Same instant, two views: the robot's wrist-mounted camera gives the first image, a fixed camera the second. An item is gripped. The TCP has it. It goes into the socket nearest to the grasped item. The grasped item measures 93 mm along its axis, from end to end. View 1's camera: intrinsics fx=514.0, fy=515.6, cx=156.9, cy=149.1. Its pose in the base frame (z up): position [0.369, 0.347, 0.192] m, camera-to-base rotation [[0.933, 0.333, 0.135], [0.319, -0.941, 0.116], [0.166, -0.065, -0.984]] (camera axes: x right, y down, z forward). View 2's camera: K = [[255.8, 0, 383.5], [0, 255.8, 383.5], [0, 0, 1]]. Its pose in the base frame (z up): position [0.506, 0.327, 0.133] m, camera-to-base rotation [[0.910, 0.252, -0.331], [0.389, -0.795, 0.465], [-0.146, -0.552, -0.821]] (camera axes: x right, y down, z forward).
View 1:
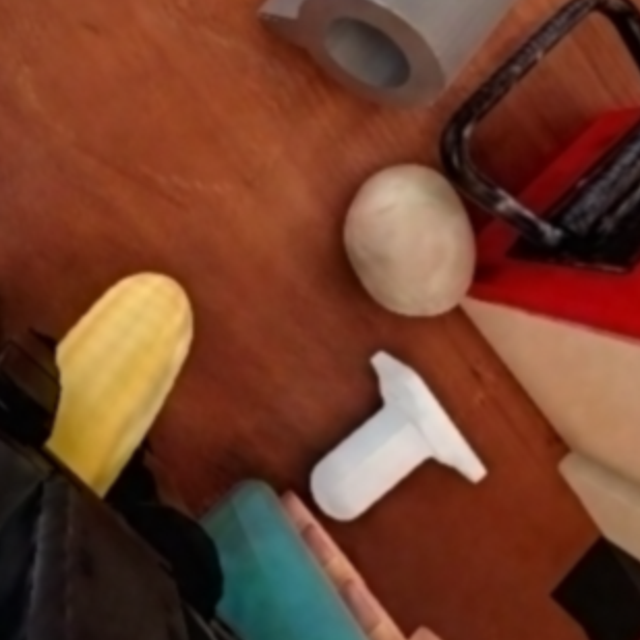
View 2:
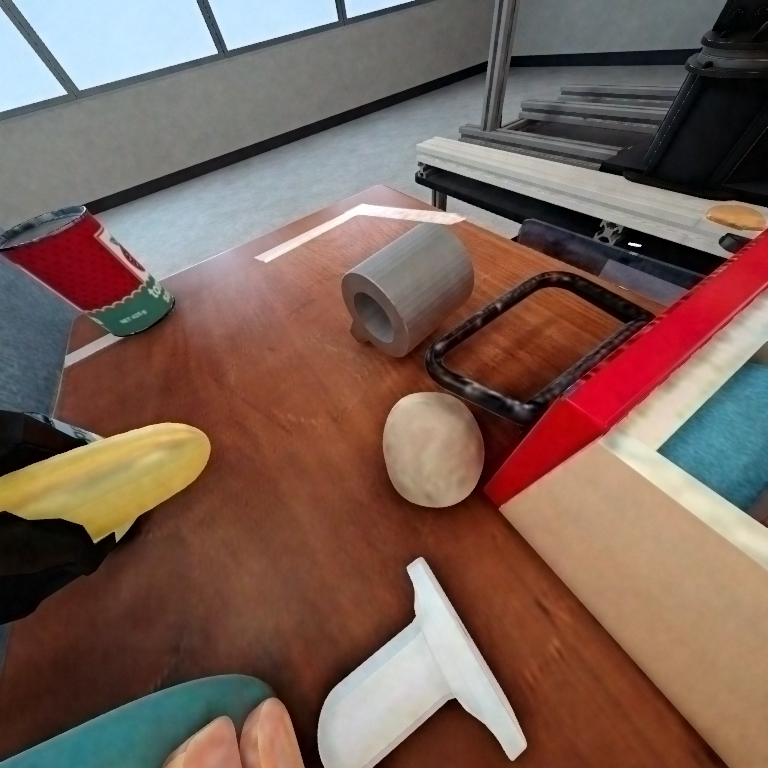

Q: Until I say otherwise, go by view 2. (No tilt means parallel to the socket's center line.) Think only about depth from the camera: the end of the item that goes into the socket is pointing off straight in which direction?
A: Away from the camera
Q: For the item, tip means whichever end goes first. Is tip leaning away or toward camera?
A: away
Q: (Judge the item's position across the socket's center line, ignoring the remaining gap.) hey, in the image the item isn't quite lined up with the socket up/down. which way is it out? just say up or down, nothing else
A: up
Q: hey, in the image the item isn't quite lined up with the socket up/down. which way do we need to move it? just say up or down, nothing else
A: down
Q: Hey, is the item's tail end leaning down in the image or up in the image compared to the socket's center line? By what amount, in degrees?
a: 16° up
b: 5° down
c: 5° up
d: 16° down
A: a
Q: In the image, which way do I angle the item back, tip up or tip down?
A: Tip up
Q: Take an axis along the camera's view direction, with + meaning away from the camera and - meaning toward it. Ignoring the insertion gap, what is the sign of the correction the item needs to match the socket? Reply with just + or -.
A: +
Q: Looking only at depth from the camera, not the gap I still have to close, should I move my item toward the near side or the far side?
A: Toward the far side.
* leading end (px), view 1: [173, 282]
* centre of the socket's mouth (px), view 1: [364, 54]
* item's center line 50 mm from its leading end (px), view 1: [61, 441]
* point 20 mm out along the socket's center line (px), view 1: [327, 98]
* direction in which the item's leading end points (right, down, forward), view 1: [0.57, -0.65, 0.51]
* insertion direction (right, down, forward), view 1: [0.66, -0.74, 0.16]
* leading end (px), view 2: [208, 438]
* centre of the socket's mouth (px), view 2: [373, 318]
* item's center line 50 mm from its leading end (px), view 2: [33, 516]
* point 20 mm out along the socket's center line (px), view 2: [345, 340]
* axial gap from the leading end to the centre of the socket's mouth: 97 mm
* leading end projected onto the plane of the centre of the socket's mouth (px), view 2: [371, 314]
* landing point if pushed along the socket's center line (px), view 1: [367, 50]
